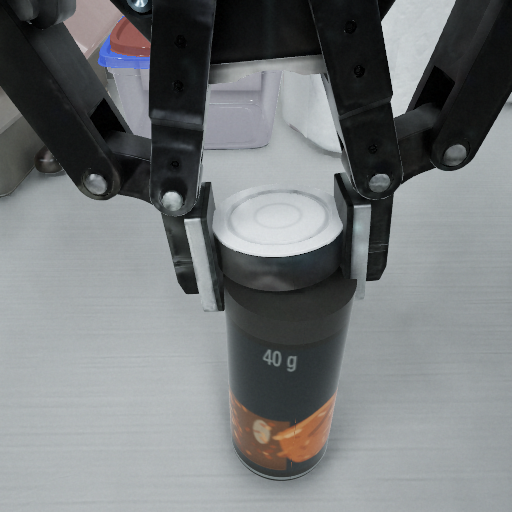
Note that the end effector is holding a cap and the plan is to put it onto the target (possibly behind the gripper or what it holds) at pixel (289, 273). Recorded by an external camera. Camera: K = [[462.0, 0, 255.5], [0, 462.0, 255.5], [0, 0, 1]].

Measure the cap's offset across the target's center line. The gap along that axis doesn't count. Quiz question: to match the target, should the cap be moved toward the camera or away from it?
Toward it
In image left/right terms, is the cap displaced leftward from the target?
Yes
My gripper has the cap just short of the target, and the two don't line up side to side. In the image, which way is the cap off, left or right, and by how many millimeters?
Left, 3.6 mm
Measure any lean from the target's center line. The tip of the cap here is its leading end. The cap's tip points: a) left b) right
b
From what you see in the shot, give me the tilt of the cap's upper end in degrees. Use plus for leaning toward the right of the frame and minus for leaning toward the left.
-5°
